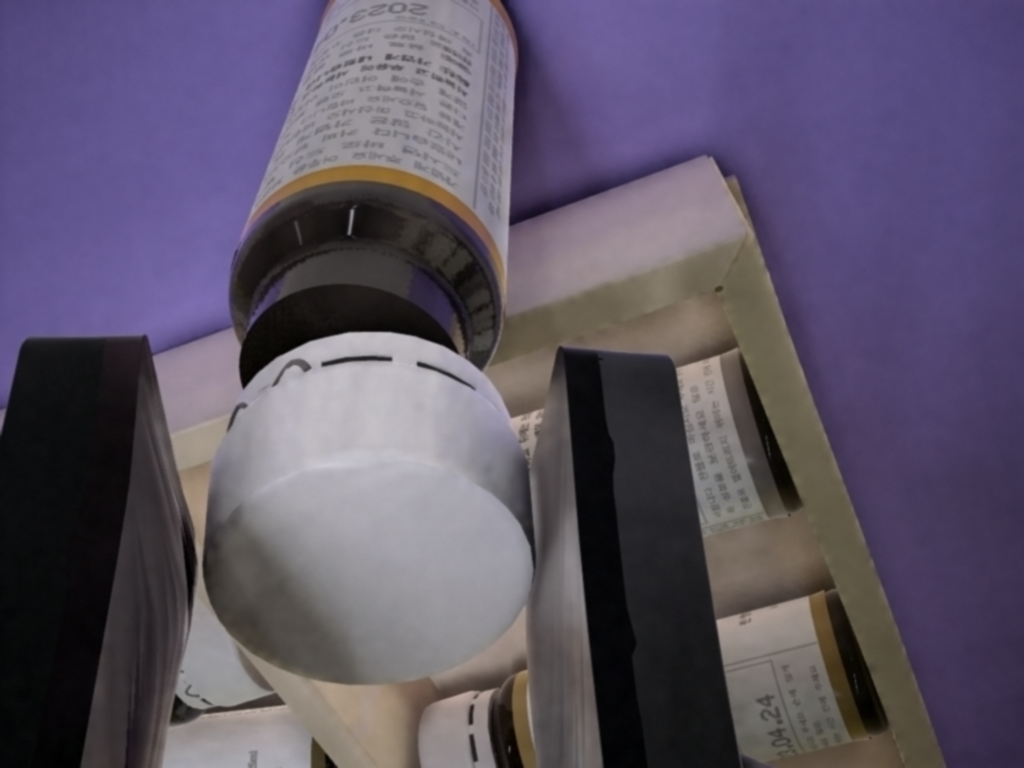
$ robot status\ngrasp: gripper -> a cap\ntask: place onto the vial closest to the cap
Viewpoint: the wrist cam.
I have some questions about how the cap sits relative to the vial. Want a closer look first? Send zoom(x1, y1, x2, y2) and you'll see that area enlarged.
zoom(170, 140, 700, 670)
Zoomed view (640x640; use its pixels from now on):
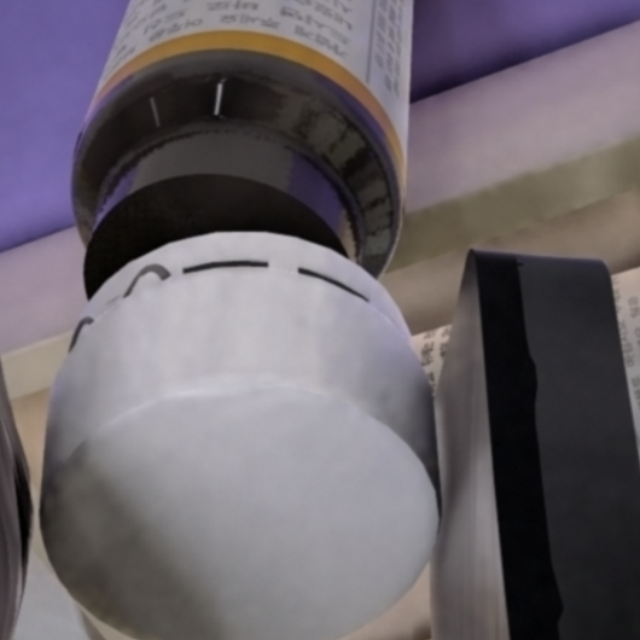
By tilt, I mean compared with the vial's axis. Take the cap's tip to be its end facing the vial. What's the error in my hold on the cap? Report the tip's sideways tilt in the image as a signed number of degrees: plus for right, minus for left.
-6°
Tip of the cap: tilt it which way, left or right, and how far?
6° to the right
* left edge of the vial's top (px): [82, 263]
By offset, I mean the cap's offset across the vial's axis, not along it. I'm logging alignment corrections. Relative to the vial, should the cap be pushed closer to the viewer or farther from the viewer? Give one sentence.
It should be pushed farther from the viewer.
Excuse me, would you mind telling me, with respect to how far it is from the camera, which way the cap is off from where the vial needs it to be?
Too near the camera
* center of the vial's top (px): [220, 289]
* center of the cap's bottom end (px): [243, 369]
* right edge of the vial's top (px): [354, 314]
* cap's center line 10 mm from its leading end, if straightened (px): [223, 486]
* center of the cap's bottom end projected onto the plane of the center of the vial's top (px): [261, 264]
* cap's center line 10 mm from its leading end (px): [243, 488]
